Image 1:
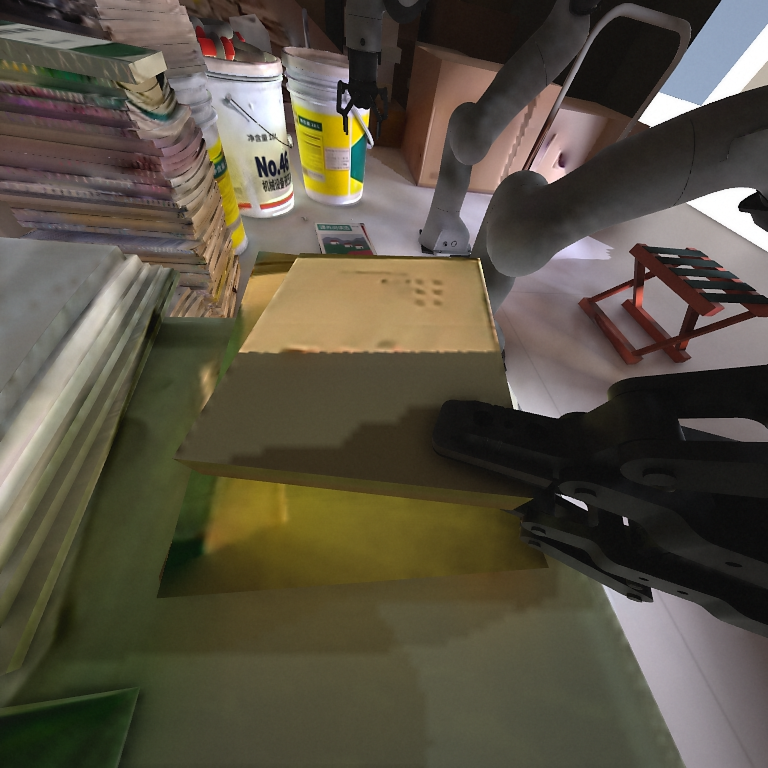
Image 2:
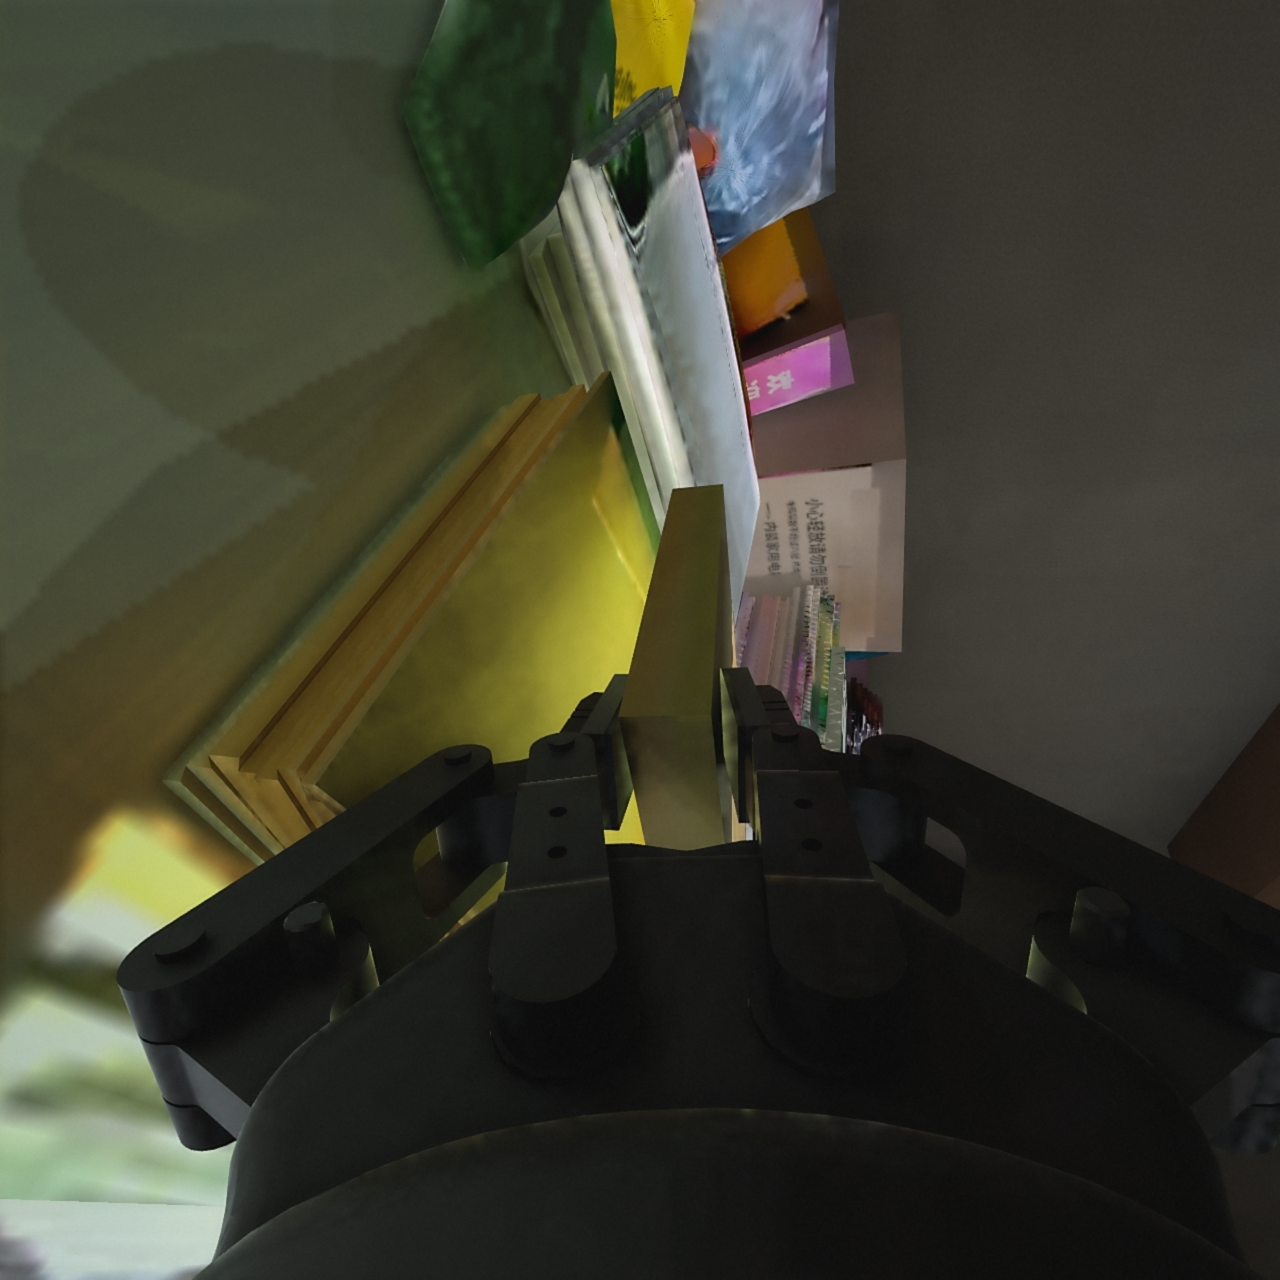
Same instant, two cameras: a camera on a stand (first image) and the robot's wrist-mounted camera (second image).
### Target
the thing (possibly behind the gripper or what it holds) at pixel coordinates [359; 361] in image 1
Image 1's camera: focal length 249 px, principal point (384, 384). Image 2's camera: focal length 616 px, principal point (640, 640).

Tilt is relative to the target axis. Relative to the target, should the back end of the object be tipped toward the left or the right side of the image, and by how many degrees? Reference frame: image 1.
Toward the right side, 9 degrees
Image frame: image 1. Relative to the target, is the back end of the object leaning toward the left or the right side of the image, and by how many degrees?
Toward the left side, 9 degrees
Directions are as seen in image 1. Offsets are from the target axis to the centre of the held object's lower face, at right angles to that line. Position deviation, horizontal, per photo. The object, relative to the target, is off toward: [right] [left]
Right
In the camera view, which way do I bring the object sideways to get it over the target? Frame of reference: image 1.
To the left
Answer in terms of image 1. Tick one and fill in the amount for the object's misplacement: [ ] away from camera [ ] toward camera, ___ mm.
Toward camera, 8 mm
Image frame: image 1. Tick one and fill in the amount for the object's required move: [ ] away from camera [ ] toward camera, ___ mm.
Away from camera, 8 mm
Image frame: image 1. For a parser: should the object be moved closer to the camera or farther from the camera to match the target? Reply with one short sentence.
It should be moved farther from the camera.
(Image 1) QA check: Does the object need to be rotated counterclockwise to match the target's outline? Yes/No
Yes
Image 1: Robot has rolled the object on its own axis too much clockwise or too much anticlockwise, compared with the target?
clockwise
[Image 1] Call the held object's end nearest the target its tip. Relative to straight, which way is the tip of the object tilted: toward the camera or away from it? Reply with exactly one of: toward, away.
toward
